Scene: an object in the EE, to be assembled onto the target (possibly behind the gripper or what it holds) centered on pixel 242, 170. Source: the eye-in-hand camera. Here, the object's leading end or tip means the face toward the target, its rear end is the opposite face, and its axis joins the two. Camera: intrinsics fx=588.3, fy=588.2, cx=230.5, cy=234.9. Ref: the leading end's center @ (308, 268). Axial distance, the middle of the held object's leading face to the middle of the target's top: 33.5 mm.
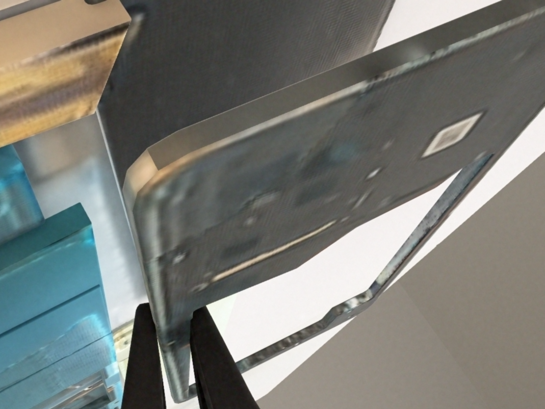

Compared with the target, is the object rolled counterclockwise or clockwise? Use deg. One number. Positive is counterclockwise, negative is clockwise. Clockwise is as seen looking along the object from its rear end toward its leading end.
0
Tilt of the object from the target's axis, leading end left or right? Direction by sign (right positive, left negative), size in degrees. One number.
3
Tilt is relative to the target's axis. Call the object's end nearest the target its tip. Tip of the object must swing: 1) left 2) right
1
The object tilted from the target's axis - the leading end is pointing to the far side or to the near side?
Far side
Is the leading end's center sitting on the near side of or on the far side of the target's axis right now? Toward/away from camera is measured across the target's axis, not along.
Near side
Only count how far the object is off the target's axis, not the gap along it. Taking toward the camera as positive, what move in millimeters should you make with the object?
-3 mm
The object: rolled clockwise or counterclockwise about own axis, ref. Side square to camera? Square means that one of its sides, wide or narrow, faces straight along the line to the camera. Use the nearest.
Clockwise
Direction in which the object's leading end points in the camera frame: [-0.45, -0.82, 0.35]
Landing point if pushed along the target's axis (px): (240, 166)
